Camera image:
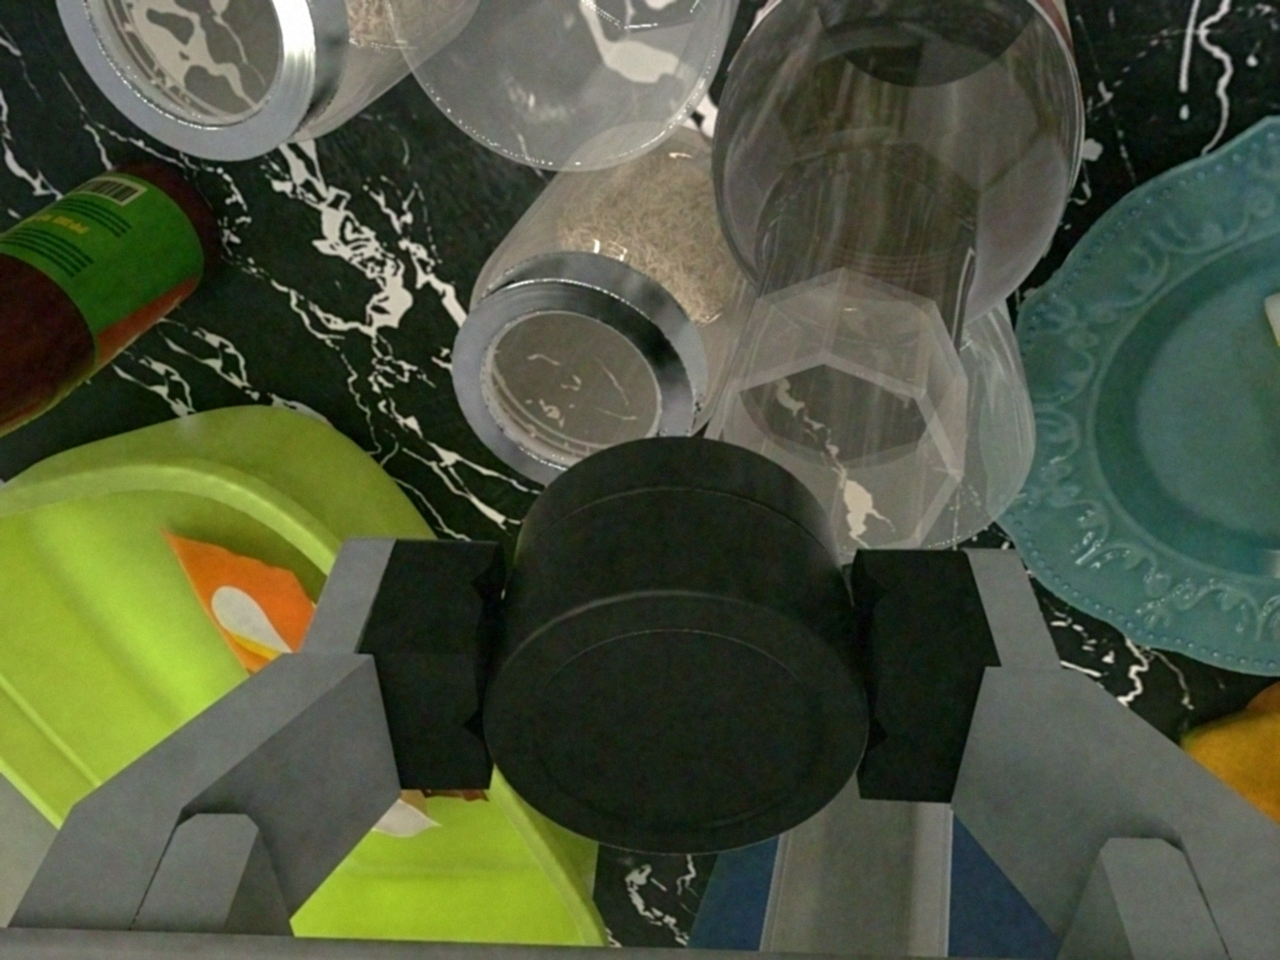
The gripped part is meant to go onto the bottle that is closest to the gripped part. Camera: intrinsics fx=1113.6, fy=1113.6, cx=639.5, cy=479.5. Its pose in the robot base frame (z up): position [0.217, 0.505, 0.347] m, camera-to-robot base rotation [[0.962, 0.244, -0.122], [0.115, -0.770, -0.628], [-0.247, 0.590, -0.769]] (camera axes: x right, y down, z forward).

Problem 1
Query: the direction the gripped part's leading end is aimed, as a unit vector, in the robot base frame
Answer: [-0.21, -0.07, -0.98]
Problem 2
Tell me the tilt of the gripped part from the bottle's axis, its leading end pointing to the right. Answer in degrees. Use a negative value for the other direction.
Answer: -12
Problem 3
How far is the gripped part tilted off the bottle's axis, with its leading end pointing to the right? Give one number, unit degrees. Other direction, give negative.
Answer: -12
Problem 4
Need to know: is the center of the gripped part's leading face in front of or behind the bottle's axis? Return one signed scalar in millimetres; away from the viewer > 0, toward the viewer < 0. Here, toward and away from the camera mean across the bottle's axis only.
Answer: +5
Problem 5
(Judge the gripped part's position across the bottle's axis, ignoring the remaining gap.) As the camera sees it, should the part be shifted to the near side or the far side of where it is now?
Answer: the near side
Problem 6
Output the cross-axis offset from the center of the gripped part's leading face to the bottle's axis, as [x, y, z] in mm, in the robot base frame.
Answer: [12.6, 4.9, 0.0]
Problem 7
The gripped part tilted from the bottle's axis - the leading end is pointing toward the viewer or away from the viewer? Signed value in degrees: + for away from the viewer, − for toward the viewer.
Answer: +4
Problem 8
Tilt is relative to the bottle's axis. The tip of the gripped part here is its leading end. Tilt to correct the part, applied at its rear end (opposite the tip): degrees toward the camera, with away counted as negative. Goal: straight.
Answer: -4°
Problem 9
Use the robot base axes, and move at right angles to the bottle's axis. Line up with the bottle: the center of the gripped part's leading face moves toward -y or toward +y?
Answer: +y
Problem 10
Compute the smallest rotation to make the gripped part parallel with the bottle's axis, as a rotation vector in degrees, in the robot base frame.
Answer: [4, -12, 0]
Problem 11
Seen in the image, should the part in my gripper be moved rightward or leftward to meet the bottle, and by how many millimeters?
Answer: Rightward, 12 mm
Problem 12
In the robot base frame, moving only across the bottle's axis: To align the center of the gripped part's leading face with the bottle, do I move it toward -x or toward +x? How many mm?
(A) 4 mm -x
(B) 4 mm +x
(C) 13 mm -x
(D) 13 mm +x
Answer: D
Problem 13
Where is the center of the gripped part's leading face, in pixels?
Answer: (676,567)
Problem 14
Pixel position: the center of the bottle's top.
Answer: (825,466)
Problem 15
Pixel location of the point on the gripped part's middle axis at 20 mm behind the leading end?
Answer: (674,711)
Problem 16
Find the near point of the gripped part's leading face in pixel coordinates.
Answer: (704,434)
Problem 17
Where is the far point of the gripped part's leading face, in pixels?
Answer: (652,680)
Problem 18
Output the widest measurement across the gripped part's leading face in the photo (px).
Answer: 322 px
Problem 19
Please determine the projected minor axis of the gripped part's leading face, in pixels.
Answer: 248 px
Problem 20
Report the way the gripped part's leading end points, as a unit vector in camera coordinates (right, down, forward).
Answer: [0.04, -0.57, 0.82]
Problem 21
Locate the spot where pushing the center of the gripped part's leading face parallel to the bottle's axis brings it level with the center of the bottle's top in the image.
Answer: (708,473)
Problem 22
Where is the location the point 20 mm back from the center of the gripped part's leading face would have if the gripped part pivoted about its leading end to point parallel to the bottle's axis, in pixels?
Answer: (627,713)
